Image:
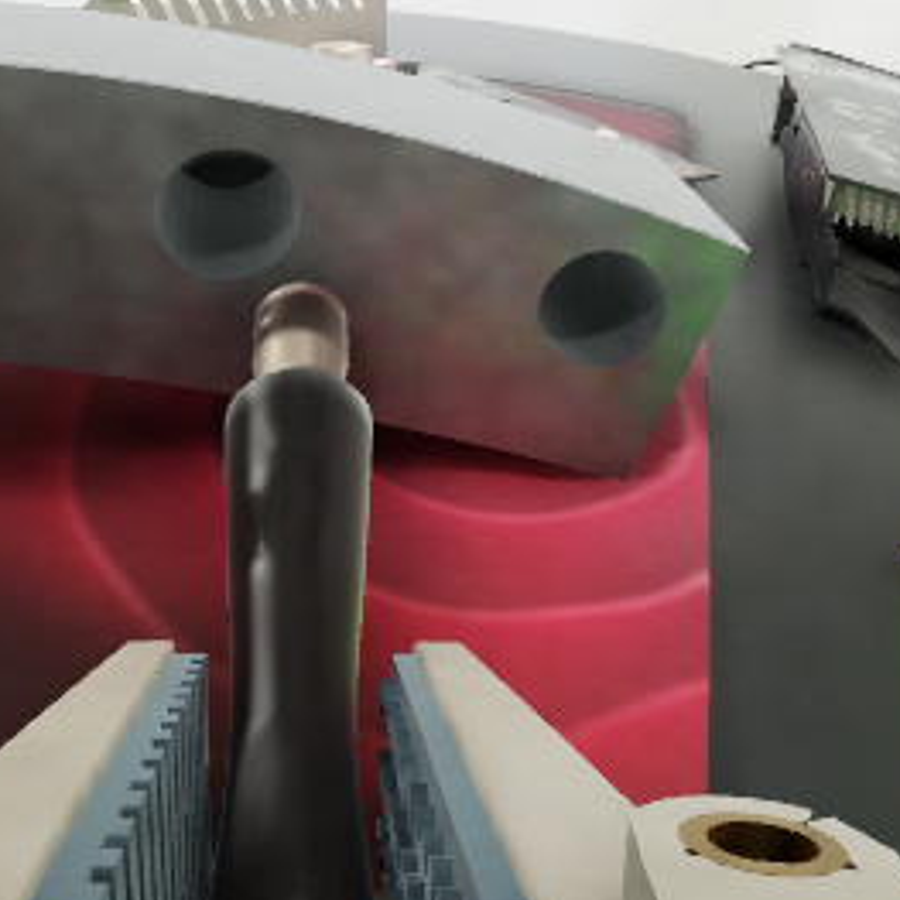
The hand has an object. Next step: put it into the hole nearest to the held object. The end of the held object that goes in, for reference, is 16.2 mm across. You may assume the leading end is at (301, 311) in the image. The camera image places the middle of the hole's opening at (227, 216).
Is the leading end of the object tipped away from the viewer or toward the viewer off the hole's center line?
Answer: Toward

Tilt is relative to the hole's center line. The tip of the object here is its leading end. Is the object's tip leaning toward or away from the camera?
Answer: It's leaning toward the camera.

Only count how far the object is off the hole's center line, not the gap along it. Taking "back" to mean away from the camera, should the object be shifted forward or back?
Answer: forward

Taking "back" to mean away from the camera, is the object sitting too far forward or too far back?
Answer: too far back

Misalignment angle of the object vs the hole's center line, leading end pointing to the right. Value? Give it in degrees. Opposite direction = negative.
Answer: +5

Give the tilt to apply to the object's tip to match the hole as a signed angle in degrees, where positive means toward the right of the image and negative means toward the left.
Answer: -5°
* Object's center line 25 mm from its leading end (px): (296, 434)
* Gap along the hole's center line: 2.7 mm
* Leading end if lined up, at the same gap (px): (227, 223)
